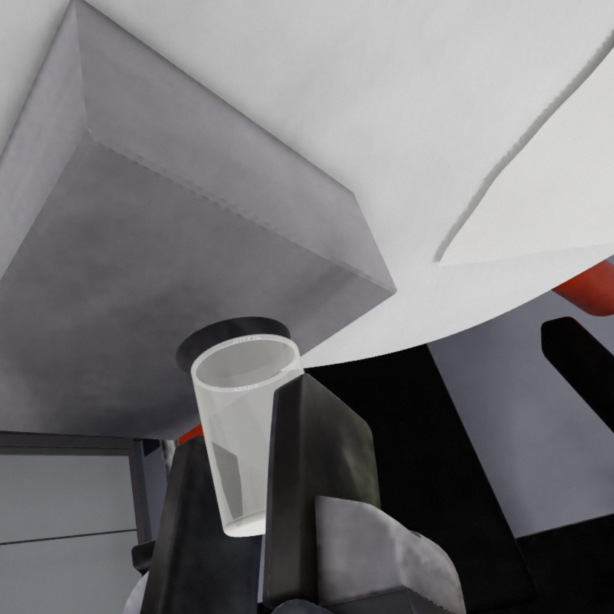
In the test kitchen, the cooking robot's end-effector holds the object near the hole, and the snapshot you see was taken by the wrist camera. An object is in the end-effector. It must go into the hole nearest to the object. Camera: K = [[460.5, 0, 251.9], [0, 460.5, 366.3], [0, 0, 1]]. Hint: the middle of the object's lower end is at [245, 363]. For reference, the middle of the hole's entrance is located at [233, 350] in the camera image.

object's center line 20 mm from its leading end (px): [265, 450]
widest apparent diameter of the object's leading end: 110 px
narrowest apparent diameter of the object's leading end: 50 px
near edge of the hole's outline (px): [225, 319]
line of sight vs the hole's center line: 62 degrees
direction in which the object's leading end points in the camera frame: [-0.21, -0.87, 0.45]
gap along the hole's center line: 2.1 mm
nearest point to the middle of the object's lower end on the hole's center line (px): [235, 358]
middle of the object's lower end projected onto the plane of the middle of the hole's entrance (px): [243, 355]

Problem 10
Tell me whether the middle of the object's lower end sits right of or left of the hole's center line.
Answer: right

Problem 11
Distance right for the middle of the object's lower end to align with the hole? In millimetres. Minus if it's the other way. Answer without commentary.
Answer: -1.8

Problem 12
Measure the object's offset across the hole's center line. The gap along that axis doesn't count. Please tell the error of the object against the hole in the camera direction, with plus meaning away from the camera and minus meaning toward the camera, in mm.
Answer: +3.4 mm

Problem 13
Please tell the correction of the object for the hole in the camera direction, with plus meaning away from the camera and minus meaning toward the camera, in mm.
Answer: -3.4 mm
